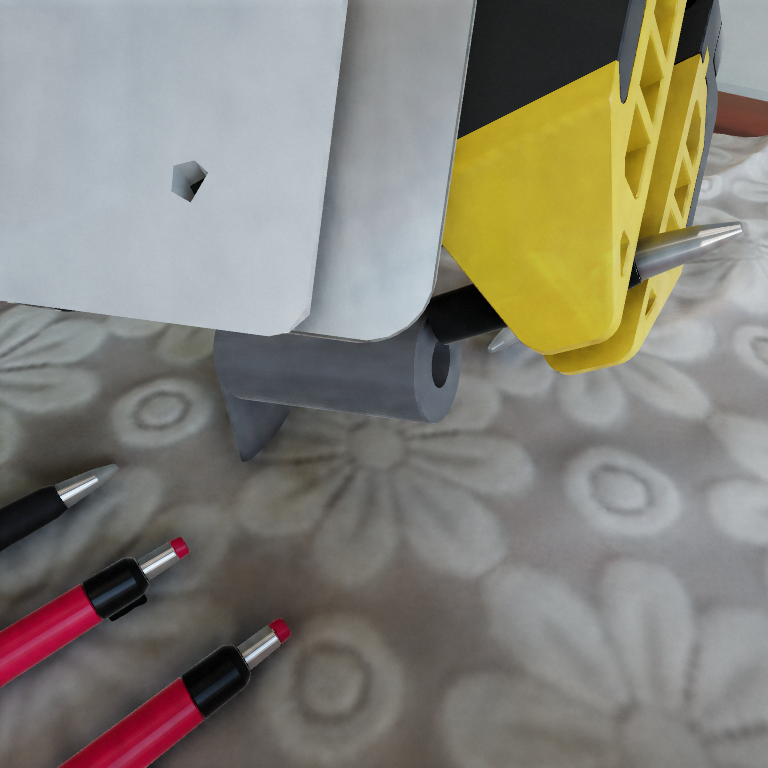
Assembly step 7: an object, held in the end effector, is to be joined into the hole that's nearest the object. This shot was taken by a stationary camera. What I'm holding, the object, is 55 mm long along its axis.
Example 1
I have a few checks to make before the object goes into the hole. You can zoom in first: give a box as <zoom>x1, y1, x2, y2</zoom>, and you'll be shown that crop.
<zoom>290, 180, 560, 450</zoom>
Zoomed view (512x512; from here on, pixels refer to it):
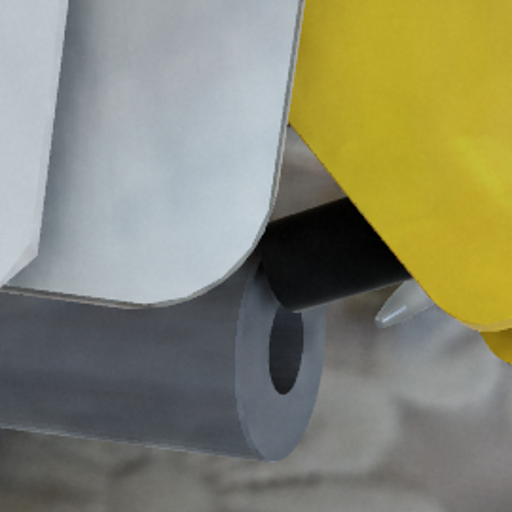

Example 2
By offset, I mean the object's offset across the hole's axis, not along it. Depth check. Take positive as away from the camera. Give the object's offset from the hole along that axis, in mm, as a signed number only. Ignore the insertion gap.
-8

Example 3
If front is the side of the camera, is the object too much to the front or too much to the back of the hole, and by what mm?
Too much to the front, 8 mm.

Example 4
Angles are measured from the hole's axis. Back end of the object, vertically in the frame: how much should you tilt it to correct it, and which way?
17.3°, down

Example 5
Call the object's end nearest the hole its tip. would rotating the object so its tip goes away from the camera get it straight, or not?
no

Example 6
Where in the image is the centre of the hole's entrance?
(287, 346)

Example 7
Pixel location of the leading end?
(285, 266)

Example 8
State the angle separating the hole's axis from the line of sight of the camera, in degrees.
69.1

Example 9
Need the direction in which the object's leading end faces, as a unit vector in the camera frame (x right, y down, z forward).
[-0.81, 0.21, 0.54]

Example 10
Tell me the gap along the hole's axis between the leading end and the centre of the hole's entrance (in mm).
2

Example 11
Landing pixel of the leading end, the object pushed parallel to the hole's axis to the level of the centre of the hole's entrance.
(267, 266)
